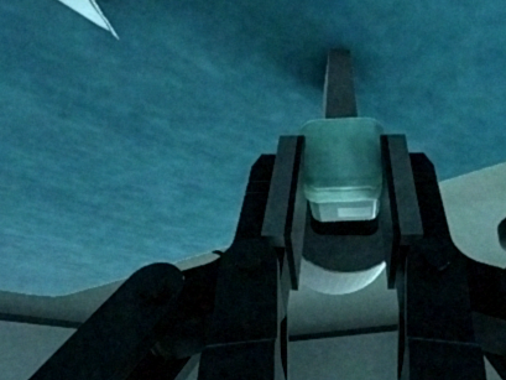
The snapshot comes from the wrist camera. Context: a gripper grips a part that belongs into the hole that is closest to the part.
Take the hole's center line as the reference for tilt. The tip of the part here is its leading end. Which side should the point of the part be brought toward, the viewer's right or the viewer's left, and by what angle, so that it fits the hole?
The viewer's left, 8°
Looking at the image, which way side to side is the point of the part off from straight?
Right
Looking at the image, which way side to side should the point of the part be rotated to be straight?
Left
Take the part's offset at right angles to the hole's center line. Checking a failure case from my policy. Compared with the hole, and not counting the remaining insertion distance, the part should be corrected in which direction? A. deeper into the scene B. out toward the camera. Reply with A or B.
A
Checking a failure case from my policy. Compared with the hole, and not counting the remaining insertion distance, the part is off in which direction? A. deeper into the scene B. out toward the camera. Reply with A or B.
B
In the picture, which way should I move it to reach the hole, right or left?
right
